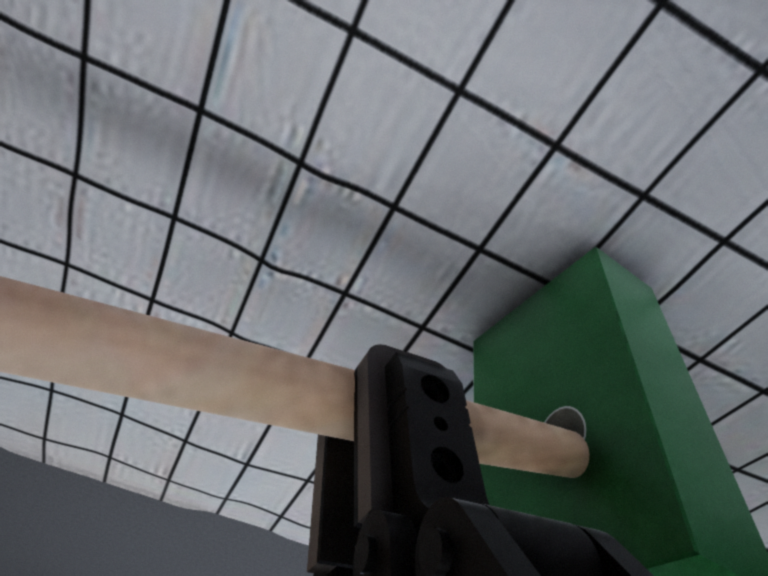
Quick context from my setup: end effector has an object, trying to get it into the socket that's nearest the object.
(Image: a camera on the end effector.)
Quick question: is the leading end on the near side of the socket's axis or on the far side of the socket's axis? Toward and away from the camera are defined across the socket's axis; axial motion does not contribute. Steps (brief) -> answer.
Leading end at (574, 454), socket at (561, 434)
Gap along the axis ≈ 2.8 mm
Pushed straight in, it lands at (581, 458)
Its miss has a component of 28.7 px to the near side
Scale that way ≈ 2.62 px/mm
Offset = 28.7 / 2.62 = 11.0 mm
=> near side
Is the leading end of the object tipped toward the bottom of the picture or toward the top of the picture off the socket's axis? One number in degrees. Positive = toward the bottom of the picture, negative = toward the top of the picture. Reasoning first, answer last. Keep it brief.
Leading end at (574, 454)
50 mm back along its center line: (419, 419)
If it were straight, that would be at (430, 373)
The difference has a component of 44.0 px toward the bottom of the picture
At about 4.16 px/mm, that's 44.0 / 4.16 = 10.6 mm
Its tail end leans asin(10.6 / 50) = 12° that way, so its leading end points toward the top of the picture
=> -12
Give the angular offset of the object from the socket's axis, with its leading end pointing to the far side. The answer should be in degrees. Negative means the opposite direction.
5
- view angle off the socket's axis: 49°
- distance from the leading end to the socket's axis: 11.4 mm
